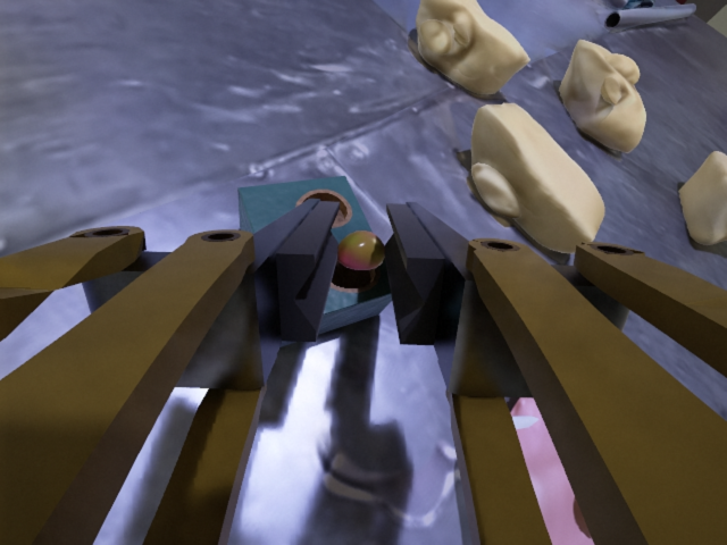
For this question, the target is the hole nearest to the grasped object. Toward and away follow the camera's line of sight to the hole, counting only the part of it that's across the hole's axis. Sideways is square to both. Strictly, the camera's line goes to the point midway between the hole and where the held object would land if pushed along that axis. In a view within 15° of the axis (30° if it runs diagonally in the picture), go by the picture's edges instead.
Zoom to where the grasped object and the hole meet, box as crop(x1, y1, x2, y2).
crop(310, 200, 430, 320)
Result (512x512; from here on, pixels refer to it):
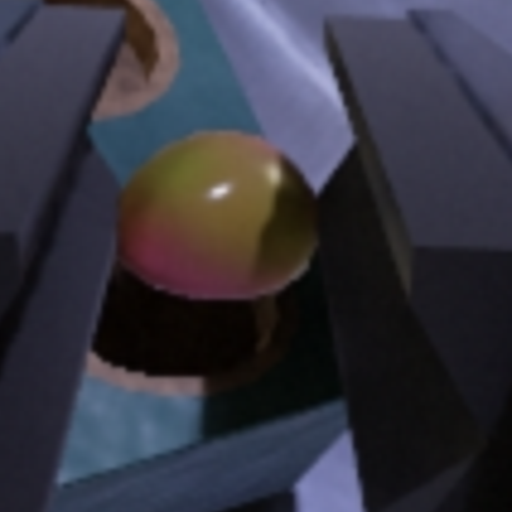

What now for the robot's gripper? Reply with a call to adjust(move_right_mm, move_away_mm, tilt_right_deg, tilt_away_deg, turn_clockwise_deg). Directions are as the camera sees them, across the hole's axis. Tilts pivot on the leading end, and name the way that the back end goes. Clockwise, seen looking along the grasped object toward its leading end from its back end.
adjust(0.1, -2.8, 1, 0, 0)

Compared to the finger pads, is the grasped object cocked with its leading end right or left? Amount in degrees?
left, 15°
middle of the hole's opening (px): [174, 300]
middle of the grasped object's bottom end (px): [209, 234]
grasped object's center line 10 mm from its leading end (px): [239, 178]
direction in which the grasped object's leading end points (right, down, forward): [-0.28, 0.46, 0.84]
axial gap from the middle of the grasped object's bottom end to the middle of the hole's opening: 9 mm
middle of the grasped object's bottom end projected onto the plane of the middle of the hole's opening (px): [184, 279]
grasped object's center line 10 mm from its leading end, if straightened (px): [241, 179]
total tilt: 1°
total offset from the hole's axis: 3 mm
